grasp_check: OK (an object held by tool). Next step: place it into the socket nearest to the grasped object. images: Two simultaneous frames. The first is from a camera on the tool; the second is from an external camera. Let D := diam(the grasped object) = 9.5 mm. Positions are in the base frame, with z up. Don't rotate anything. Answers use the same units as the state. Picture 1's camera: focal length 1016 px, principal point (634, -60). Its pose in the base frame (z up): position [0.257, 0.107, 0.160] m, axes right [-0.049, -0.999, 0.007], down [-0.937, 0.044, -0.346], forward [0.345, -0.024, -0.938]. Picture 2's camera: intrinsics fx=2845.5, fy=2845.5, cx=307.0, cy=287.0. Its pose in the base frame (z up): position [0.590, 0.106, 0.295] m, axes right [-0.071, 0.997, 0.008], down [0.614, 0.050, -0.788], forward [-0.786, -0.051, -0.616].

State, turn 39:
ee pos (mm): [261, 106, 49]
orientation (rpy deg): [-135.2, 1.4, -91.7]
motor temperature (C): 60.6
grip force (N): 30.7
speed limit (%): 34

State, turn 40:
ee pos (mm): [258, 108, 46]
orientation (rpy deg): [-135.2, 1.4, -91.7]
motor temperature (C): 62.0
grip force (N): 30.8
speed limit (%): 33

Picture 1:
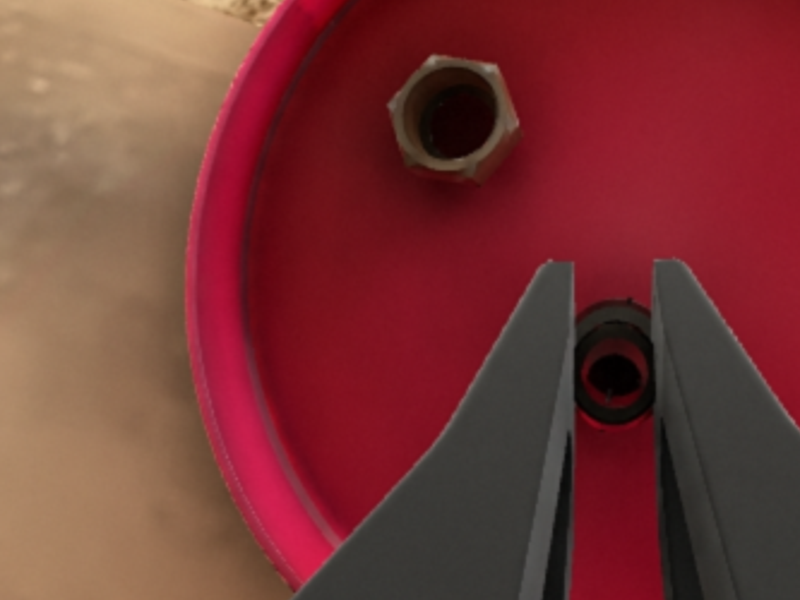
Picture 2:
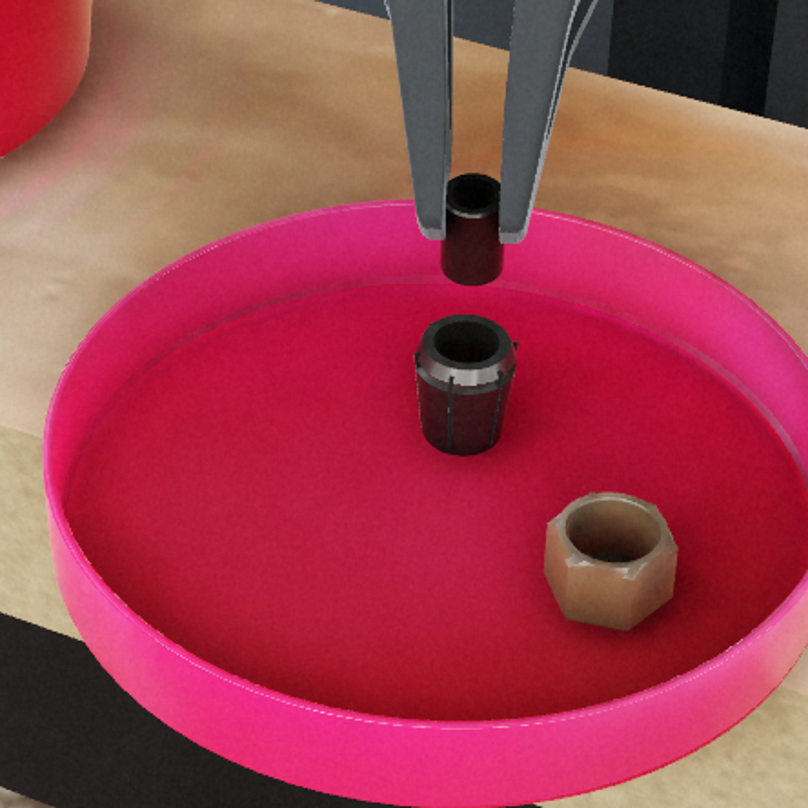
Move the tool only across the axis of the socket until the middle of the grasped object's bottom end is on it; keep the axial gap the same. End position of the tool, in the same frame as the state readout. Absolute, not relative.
[260, 108, 46]
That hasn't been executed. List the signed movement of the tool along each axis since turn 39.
[-3, 2, -3]
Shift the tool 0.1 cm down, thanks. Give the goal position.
[258, 108, 45]
